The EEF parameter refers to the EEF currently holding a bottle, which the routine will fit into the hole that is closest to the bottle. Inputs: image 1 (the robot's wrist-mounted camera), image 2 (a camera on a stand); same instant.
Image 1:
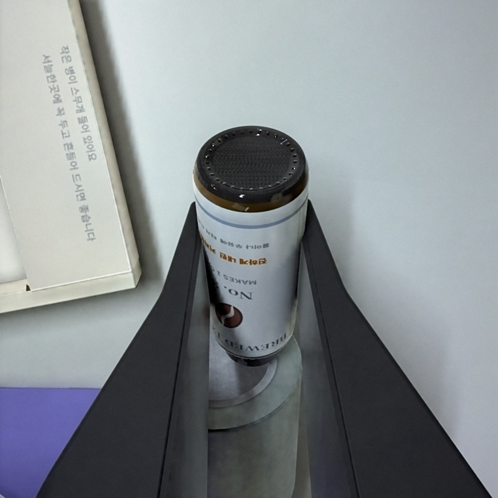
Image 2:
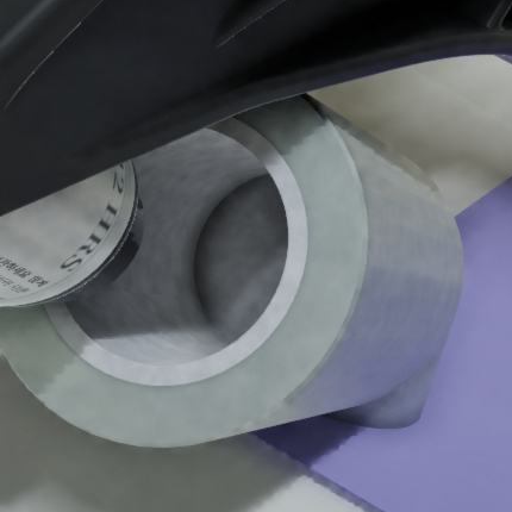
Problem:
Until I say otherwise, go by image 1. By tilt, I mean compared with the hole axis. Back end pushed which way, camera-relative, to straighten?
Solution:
Away from the camera.
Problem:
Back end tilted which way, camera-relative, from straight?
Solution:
Toward the camera.
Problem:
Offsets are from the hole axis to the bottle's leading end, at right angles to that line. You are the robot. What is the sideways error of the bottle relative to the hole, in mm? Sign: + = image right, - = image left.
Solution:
+10.3 mm
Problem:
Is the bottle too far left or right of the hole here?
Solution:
right
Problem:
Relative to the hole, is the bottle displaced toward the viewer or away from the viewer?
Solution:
Away from the viewer
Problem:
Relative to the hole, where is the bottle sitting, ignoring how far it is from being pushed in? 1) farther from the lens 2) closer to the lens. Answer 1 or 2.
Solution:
1
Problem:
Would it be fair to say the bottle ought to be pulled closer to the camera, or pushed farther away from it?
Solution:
pulled
